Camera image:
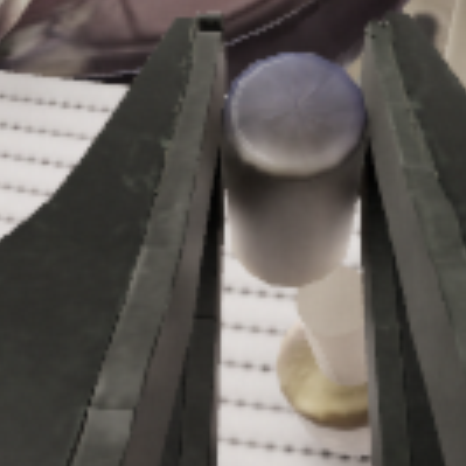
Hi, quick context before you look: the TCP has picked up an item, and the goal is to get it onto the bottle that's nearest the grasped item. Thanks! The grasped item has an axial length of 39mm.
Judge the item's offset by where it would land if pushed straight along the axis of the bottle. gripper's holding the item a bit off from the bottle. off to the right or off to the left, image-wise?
to the left

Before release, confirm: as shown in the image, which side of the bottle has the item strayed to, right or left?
Left

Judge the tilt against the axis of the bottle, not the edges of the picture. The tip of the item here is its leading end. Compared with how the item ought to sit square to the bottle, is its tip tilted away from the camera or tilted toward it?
Away from the camera

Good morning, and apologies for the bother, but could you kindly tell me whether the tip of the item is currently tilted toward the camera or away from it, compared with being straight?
Away

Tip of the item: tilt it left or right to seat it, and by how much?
Right by 6°

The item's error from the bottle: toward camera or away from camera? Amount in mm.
Away from camera, 1.6 mm.
